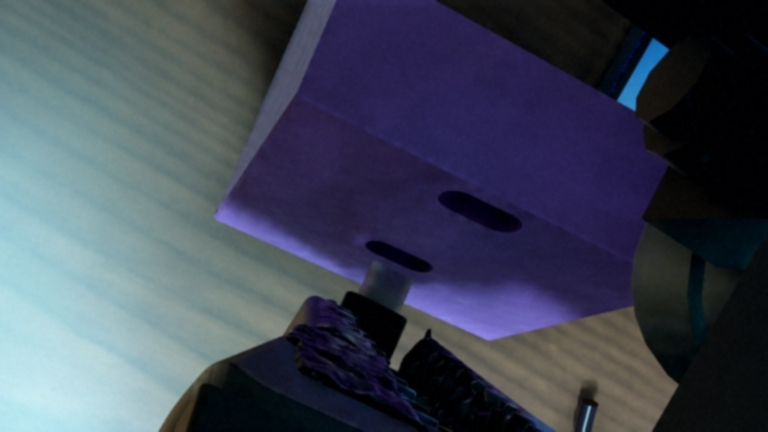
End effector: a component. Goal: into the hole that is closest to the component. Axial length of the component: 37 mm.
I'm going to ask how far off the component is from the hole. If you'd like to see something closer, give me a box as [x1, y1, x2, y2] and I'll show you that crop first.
[320, 220, 480, 380]
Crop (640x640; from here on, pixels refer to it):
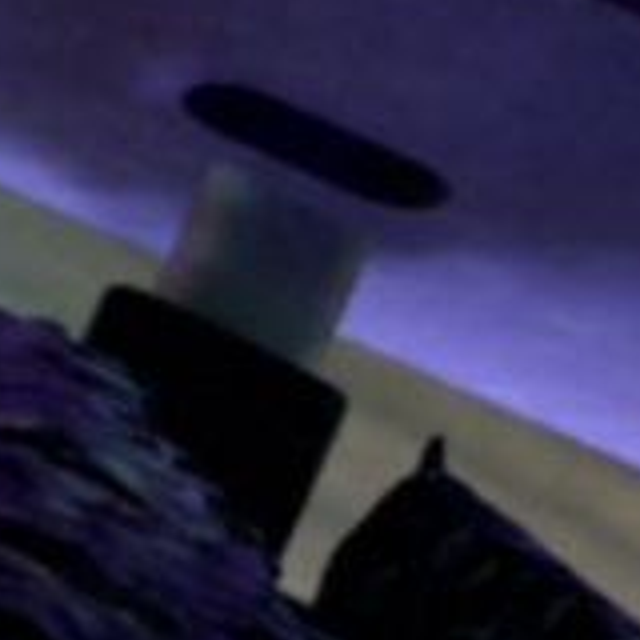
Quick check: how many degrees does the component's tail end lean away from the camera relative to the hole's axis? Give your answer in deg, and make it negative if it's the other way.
8
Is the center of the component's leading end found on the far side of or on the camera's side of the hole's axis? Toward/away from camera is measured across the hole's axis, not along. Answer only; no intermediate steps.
camera's side
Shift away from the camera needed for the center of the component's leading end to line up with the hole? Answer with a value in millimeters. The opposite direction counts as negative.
2.3
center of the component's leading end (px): [293, 204]
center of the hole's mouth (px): [316, 147]
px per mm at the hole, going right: 22.2
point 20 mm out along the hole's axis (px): [175, 565]
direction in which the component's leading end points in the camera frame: [0.41, -0.88, 0.24]
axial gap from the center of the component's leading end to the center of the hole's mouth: 3.7 mm
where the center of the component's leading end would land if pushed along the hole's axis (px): [318, 129]
